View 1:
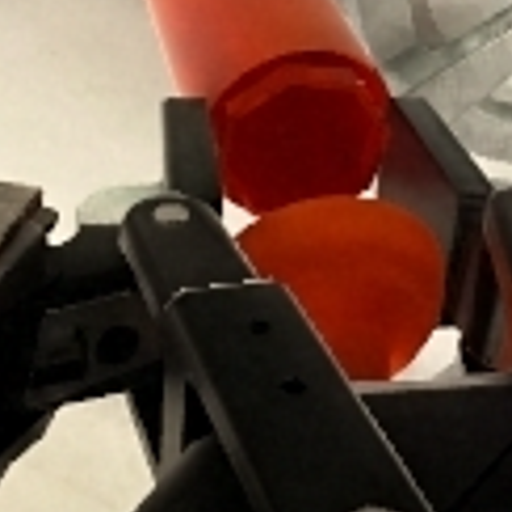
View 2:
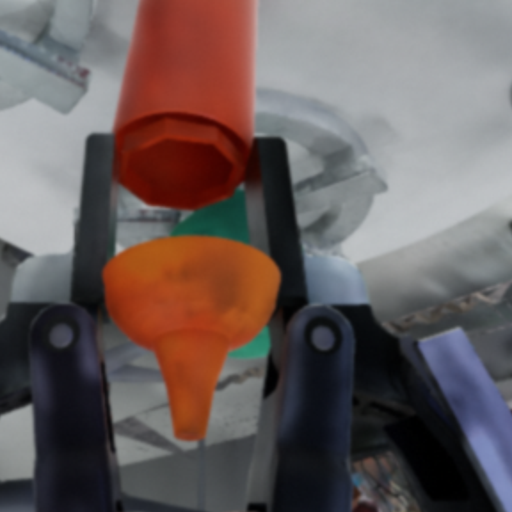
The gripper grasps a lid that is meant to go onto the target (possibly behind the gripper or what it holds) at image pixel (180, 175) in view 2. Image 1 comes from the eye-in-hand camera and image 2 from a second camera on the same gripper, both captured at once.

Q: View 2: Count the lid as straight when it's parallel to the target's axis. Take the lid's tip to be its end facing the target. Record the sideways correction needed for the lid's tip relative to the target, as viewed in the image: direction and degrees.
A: Right, 3.1°
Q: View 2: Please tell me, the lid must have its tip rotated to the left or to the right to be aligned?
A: To the right.
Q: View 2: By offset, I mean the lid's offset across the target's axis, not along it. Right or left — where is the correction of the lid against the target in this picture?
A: Left
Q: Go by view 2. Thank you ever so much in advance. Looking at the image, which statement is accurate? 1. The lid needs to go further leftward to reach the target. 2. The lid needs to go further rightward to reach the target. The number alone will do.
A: 1
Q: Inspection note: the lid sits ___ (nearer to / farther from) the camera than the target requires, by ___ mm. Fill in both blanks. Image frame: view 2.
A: Nearer to, 3.1 mm
